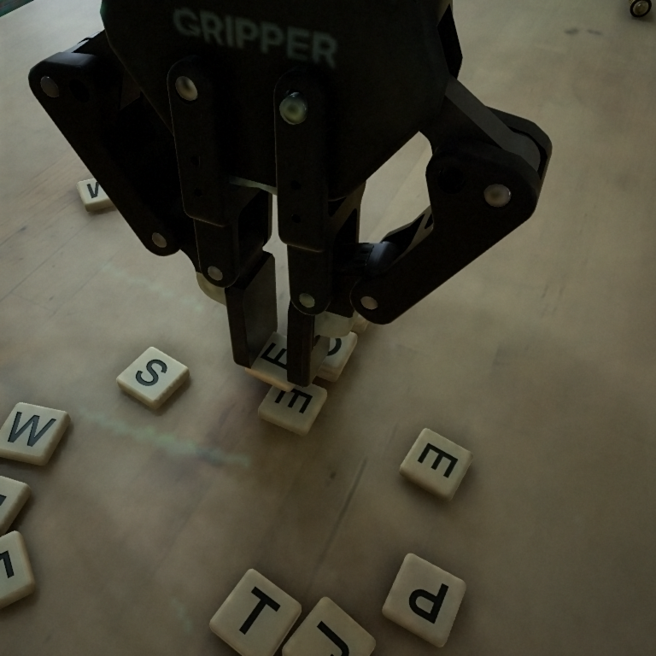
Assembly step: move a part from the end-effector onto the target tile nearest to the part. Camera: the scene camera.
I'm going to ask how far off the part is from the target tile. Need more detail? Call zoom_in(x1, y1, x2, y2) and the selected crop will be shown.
zoom_in(200, 270, 370, 440)
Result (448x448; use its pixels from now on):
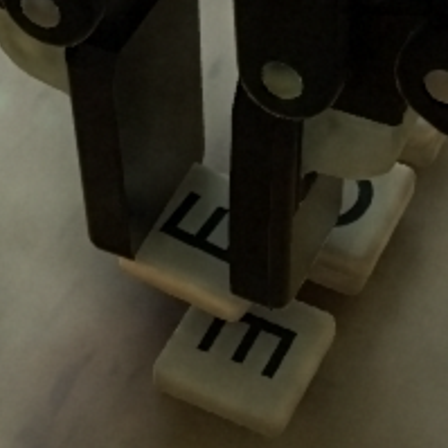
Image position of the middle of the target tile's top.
[245, 341]
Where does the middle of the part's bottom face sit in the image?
[213, 248]
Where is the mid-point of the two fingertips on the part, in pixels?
[218, 233]
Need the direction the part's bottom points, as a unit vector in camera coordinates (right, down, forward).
[-0.02, 0.67, 0.74]
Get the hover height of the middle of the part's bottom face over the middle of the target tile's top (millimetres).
5 mm
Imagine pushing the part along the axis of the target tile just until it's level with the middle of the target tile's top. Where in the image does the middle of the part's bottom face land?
[213, 268]
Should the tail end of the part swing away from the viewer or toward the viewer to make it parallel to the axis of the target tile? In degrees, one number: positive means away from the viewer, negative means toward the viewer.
-2.6
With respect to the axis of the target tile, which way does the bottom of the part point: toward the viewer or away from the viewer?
toward
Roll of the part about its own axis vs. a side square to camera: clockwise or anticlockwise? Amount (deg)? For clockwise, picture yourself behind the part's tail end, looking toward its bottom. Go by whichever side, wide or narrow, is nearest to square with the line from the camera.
clockwise, 35.0°
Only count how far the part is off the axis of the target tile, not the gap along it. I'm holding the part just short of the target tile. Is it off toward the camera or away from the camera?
It's off away from the camera.
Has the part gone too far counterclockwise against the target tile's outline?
No
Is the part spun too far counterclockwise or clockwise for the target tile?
Clockwise
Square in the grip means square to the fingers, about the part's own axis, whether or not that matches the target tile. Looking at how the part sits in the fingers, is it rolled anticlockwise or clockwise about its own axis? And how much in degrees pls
clockwise, 6.4°
